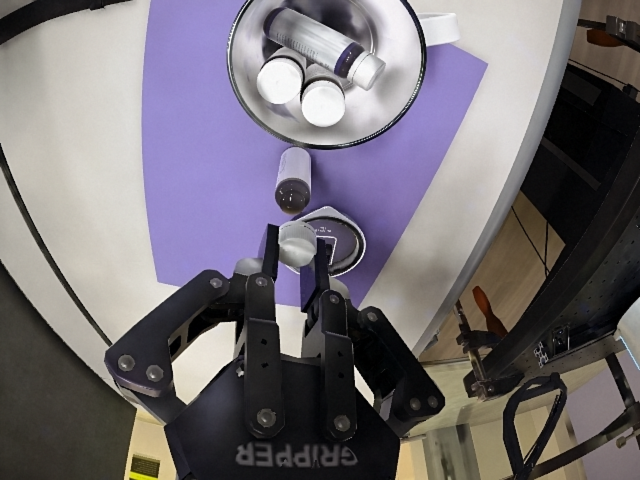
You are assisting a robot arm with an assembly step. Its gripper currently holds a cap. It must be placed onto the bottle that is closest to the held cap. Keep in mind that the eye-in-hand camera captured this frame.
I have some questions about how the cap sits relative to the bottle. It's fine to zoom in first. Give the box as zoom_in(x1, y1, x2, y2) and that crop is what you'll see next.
zoom_in(240, 150, 370, 280)
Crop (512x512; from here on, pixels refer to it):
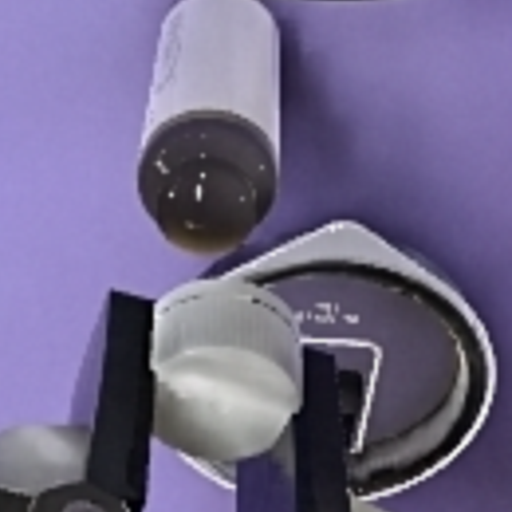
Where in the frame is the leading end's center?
[221, 338]
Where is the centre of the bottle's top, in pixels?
[205, 216]
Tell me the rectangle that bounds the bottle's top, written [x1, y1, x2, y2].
[155, 174, 255, 256]
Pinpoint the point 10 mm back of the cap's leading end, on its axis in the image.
[219, 389]
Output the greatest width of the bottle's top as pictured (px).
100 px
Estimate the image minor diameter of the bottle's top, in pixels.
81 px
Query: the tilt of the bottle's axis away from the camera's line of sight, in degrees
35 degrees
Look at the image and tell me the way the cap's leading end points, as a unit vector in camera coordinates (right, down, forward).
[-0.04, -0.68, 0.73]
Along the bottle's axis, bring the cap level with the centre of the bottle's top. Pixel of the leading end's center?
[227, 193]
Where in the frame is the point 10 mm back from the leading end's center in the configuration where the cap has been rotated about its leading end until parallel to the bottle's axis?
[219, 388]
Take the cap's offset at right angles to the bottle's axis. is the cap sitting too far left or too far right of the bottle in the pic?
too far right
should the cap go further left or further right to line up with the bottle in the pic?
further left
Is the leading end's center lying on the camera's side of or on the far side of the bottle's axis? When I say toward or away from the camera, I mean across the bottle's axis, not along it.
camera's side
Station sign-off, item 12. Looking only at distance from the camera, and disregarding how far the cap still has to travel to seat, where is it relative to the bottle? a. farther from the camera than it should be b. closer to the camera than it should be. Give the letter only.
b
